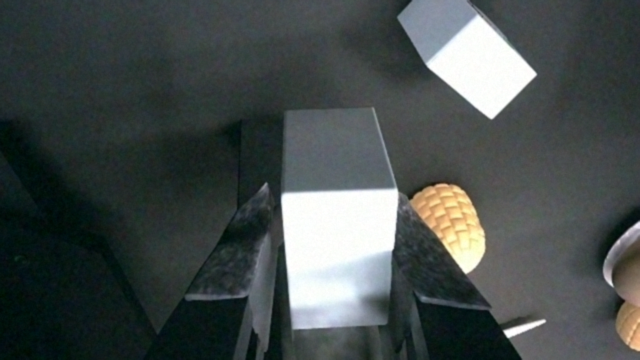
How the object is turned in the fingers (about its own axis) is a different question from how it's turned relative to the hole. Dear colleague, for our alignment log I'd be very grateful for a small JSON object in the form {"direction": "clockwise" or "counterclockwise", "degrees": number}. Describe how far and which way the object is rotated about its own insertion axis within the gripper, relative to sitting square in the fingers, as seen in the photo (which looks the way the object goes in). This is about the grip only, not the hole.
{"direction": "counterclockwise", "degrees": 3}
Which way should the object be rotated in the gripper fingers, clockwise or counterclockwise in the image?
Clockwise
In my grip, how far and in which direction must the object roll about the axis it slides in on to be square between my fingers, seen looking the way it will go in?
3° clockwise
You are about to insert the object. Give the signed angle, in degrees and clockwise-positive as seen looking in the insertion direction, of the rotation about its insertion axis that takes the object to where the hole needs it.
-3°
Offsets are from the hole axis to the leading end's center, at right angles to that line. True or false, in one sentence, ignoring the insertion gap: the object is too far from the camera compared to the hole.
False, it is not too far from the camera.
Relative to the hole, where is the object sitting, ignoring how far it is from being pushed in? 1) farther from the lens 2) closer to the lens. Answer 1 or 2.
2
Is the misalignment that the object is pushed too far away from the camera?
No
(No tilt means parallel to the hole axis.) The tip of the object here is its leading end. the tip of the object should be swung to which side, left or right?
left
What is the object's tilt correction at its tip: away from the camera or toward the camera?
The tip needs 8° away from the camera.
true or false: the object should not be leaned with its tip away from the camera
false
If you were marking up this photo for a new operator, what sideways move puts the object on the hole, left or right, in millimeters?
Right, 0.8 mm
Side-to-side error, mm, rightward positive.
-0.8 mm
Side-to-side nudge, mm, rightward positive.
0.8 mm
